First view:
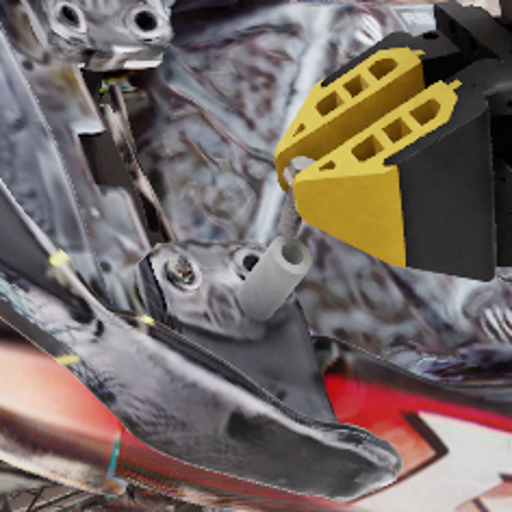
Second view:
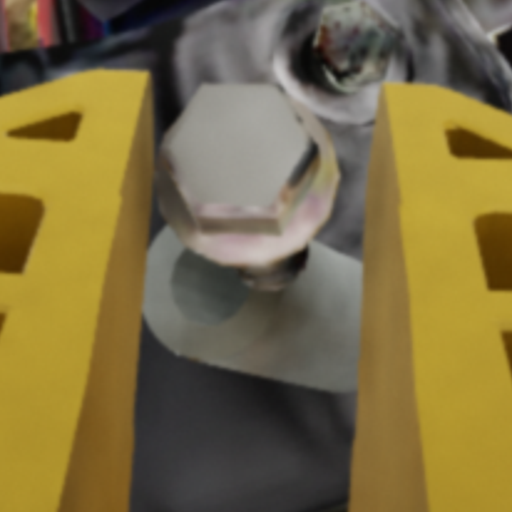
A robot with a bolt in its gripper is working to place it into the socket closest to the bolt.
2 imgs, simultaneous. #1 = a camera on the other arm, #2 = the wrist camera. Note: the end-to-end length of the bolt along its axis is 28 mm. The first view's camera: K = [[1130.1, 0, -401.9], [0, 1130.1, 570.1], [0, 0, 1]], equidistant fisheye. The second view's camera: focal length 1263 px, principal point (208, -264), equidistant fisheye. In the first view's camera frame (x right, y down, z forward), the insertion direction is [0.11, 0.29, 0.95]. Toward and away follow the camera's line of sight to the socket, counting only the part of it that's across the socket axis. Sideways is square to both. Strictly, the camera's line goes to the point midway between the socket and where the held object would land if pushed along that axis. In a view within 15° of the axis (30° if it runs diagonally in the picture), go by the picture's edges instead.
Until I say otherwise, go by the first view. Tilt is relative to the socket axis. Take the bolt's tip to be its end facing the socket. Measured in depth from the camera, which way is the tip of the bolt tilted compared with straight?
Toward the camera
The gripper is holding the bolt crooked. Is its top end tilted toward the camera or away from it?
away
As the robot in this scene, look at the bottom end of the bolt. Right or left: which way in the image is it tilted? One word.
right
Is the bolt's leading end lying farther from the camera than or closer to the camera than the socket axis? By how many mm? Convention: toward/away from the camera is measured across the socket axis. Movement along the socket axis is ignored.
farther, 4.4 mm
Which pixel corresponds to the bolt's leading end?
(287, 233)
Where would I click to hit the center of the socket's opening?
(291, 254)
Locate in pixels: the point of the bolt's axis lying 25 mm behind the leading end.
(306, 170)
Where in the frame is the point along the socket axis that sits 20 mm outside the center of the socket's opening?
(316, 221)
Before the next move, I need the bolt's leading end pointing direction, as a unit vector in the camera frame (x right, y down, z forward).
[0.12, 0.61, 0.78]
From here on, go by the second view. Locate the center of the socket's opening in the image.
(210, 280)
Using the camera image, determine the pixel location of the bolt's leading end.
(269, 255)
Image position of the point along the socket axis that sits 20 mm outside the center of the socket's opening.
(92, 236)
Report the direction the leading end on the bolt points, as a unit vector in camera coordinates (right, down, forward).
[0.12, 0.63, 0.77]
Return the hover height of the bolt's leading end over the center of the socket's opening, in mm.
1.9 mm
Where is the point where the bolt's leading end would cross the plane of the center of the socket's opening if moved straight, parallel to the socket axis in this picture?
(278, 258)
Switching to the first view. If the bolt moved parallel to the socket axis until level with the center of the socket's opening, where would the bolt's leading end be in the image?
(284, 236)
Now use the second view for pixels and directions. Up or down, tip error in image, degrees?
Down 12°
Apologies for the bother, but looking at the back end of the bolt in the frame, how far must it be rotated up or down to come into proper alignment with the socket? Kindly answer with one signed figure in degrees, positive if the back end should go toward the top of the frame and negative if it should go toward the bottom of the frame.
-12°
